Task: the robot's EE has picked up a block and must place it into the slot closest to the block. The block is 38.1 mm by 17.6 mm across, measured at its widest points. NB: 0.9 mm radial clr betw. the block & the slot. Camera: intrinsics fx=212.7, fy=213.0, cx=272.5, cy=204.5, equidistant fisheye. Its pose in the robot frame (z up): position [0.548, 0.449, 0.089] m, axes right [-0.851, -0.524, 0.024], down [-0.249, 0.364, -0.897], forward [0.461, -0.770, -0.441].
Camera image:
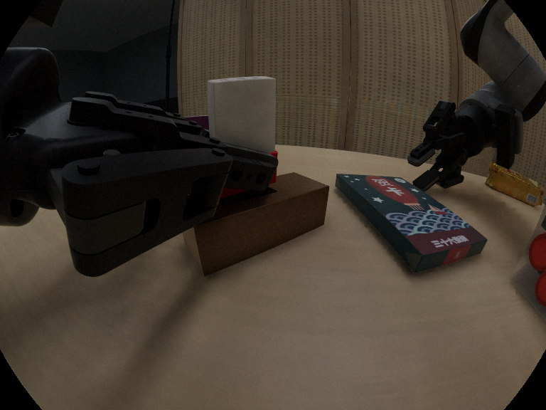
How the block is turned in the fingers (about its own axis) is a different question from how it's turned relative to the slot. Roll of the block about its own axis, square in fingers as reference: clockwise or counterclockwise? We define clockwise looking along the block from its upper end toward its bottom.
Clockwise
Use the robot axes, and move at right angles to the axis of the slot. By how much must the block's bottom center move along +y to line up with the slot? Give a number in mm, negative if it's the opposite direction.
0.7
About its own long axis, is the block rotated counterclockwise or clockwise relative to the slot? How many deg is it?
6.9° clockwise
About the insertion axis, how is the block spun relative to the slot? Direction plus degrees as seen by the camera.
CW 6.9°
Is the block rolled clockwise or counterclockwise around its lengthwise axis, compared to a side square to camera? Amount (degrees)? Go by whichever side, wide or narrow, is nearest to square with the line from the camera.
22.0° counterclockwise
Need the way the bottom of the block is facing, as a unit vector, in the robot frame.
[0.14, -0.19, -0.97]
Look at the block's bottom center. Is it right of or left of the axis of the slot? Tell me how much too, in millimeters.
0.2 mm left
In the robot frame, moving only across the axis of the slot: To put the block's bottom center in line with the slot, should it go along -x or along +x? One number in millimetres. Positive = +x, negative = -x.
-0.8
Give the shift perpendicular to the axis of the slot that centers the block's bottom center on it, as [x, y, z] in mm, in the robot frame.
[-0.8, 0.7, 0.0]
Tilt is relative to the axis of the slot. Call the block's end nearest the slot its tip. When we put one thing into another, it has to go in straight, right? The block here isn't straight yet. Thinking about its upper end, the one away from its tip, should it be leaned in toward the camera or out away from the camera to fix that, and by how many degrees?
Out away from the camera, 13.7 degrees.
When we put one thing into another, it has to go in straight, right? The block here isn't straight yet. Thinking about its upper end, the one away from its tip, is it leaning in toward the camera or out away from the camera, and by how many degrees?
In toward the camera, 13.7 degrees.
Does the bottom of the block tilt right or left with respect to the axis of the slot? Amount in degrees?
0.8° right
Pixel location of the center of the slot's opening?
(244, 193)
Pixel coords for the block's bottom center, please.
(244, 183)
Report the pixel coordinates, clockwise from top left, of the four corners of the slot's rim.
(211, 195), (261, 183), (278, 191), (223, 206)
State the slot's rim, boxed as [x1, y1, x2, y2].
[211, 183, 278, 206]
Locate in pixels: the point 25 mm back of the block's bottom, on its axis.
(242, 147)
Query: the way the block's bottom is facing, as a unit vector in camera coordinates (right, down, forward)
[-0.04, 0.77, 0.64]
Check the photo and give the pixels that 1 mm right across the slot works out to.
1.5
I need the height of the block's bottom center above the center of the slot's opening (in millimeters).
6.9
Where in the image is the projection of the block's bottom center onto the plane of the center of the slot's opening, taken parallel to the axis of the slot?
(244, 192)
